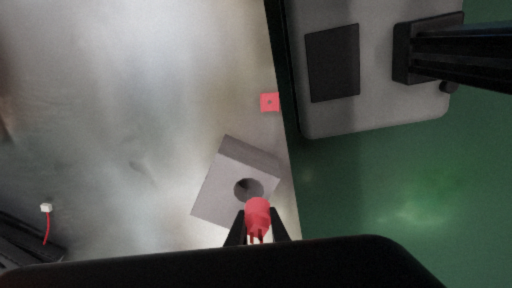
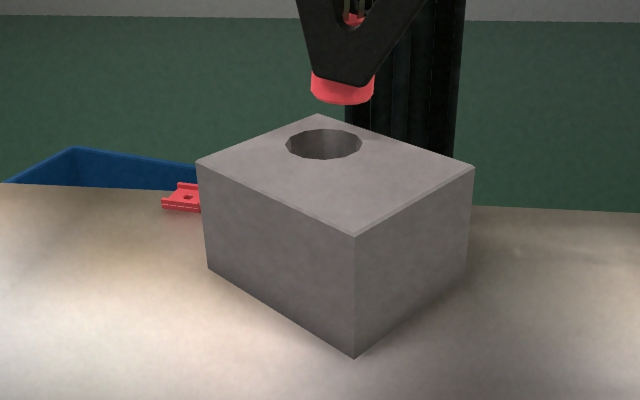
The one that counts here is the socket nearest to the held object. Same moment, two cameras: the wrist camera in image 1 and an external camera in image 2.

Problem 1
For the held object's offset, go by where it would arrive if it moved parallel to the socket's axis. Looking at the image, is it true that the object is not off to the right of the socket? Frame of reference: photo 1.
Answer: No
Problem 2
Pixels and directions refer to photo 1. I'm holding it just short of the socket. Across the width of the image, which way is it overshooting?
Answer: To the right.
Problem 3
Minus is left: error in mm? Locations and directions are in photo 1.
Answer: 6.6 mm
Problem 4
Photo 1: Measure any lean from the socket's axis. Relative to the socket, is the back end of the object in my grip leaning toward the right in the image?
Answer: Yes
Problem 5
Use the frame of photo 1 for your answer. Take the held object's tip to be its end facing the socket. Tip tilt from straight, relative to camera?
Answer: 4° toward the camera.
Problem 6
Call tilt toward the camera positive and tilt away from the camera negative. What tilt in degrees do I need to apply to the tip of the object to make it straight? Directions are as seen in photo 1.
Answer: -4°
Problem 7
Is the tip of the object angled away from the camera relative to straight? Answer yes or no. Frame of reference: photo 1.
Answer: no
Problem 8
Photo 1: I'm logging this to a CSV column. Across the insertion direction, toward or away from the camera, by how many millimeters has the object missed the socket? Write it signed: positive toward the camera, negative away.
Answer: -3.0
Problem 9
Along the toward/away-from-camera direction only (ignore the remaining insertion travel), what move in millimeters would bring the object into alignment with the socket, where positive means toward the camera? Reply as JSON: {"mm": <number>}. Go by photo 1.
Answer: {"mm": 3.0}
